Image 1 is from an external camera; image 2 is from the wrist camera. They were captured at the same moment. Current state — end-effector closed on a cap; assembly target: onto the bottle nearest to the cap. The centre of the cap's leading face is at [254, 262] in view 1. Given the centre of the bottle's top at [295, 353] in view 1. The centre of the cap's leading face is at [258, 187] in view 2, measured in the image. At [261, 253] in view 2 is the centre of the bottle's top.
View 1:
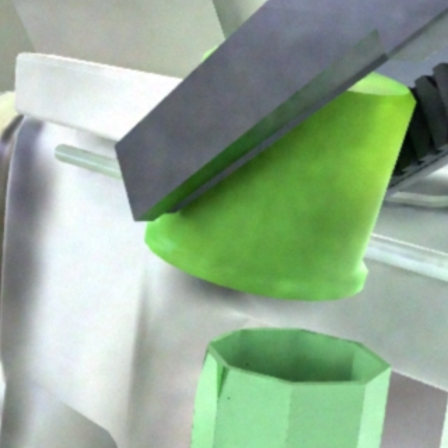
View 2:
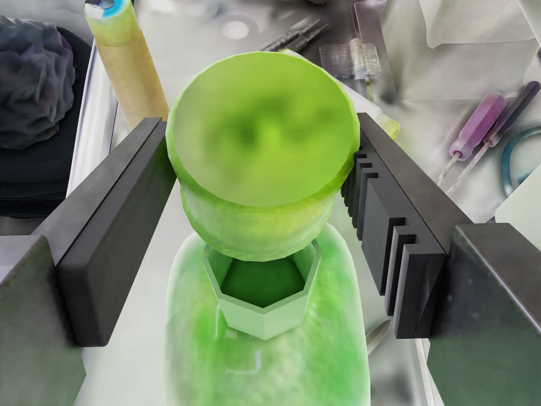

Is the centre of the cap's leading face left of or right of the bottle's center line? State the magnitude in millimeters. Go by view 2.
left, 0.1 mm

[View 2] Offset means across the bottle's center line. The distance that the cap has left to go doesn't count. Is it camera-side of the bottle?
No.

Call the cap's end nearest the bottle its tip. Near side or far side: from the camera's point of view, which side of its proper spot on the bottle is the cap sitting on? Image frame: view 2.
Far side

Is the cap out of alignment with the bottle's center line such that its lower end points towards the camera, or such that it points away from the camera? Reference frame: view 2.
away

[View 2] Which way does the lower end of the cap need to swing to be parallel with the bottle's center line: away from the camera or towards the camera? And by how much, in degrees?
towards, 9°
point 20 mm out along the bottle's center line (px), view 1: [311, 231]
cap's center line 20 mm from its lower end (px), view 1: [280, 145]
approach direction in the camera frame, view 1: [-0.12, 0.96, 0.25]
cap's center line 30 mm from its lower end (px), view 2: [253, 124]
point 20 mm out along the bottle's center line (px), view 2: [260, 217]
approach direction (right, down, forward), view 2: [0.00, 0.48, 0.88]
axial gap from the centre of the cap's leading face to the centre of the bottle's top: 12.2 mm
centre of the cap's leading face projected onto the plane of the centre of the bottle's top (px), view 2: [259, 211]
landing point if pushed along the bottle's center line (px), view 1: [246, 332]
